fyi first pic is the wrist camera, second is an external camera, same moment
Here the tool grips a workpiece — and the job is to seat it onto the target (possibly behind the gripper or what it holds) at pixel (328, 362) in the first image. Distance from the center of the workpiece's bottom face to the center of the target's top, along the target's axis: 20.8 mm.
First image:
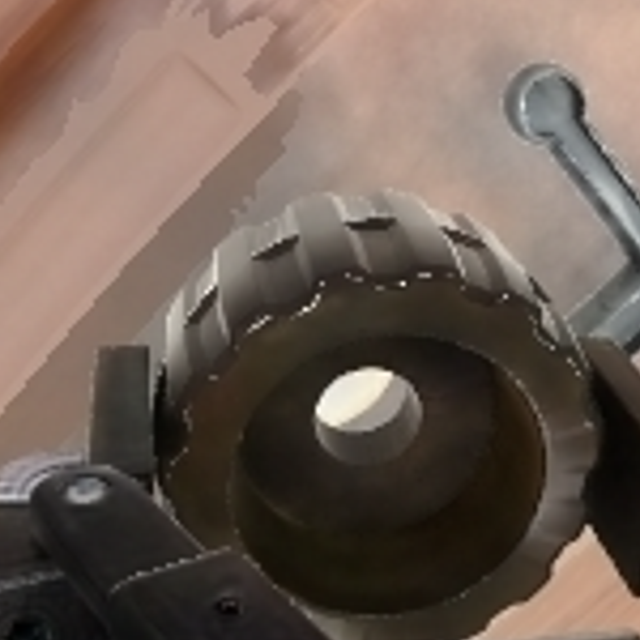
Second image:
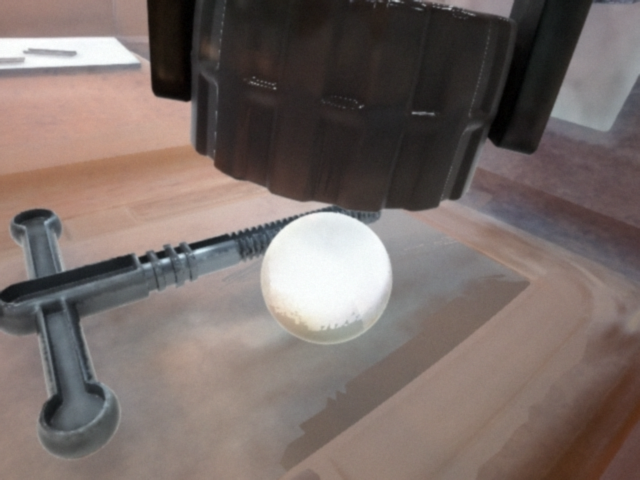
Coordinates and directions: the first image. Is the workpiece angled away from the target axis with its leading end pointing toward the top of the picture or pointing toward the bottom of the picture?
up

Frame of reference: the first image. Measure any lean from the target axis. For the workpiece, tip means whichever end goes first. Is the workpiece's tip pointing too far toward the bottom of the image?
No

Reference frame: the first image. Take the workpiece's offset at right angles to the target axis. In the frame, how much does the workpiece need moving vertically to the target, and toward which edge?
4 mm, toward the bottom edge

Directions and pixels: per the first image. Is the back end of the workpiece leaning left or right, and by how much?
Left, 8°

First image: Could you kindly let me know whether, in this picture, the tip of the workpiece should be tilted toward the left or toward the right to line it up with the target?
The tip should be tilted toward the left.
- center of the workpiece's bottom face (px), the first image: (357, 384)
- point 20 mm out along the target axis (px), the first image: (362, 405)
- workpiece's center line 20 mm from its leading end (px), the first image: (376, 444)
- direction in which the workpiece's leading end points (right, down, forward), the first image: [-0.02, -0.37, 0.93]
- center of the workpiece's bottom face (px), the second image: (332, 150)
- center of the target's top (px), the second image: (327, 222)
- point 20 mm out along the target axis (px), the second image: (328, 148)
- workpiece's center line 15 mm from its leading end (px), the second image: (344, 81)
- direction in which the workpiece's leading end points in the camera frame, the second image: [-0.16, 0.85, 0.50]
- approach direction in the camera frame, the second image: [-0.01, 0.84, 0.54]
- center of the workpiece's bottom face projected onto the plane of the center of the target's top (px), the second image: (330, 229)
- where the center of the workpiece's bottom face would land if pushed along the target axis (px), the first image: (322, 342)
